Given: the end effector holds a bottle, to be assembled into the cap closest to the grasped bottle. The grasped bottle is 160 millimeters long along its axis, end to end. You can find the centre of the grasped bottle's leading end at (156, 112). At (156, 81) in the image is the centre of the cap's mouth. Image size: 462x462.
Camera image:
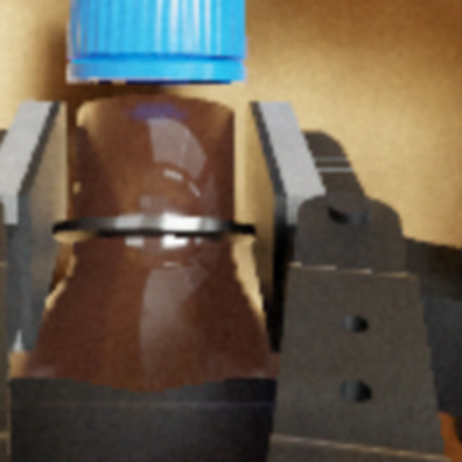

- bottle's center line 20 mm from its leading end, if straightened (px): (154, 241)
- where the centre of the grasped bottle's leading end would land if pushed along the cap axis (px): (156, 80)
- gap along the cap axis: 5.2 mm
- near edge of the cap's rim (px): (156, 78)

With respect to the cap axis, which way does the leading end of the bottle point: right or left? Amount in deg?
0°
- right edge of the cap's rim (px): (233, 82)

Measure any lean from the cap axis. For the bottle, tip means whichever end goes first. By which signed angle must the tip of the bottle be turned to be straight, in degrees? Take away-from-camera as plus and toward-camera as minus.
-12°

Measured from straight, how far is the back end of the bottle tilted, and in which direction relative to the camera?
12°, toward the camera
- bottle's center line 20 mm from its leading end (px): (154, 242)
